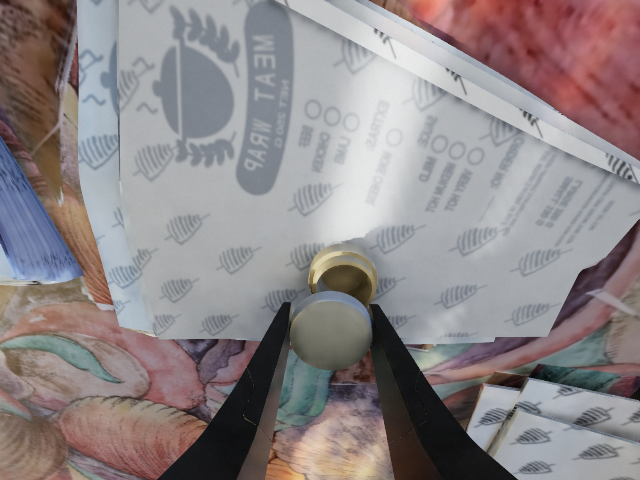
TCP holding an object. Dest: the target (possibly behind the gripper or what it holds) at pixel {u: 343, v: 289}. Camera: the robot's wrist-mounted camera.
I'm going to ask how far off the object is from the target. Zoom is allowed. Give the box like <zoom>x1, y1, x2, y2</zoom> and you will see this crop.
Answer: <zoom>230, 220, 390, 380</zoom>
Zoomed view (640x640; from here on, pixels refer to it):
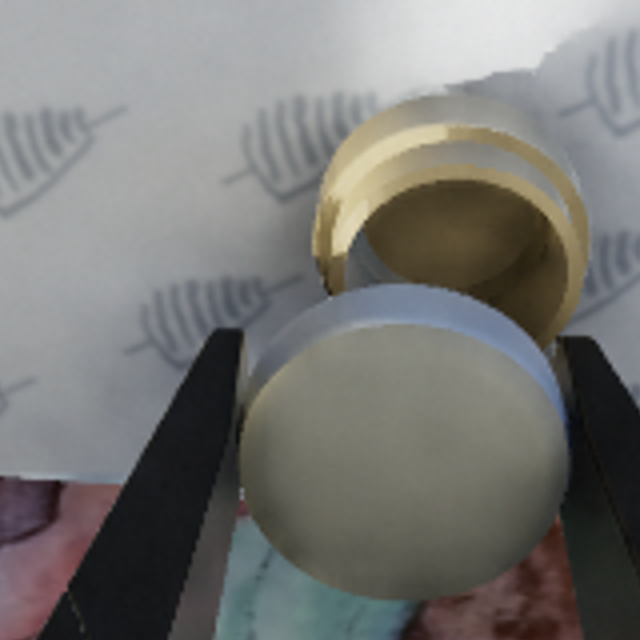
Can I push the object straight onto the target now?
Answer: No. Tilt the object's back end 5.1 deg to the far side, pivoting on its leading end. Shift the object 7.9 mm right and 11.1 mm to the near side. Then push it straight on.
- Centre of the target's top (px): (455, 278)
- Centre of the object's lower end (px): (401, 424)
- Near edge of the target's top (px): (450, 164)
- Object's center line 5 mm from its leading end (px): (402, 451)
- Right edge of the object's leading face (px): (562, 417)
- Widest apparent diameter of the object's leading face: 320 px
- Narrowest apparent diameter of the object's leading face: 271 px
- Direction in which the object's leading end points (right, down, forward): [0.03, -0.29, 0.96]
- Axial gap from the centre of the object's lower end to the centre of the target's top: 14.4 mm
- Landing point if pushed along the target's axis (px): (400, 349)
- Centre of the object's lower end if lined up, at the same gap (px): (463, 347)
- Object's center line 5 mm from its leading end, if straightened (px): (402, 454)
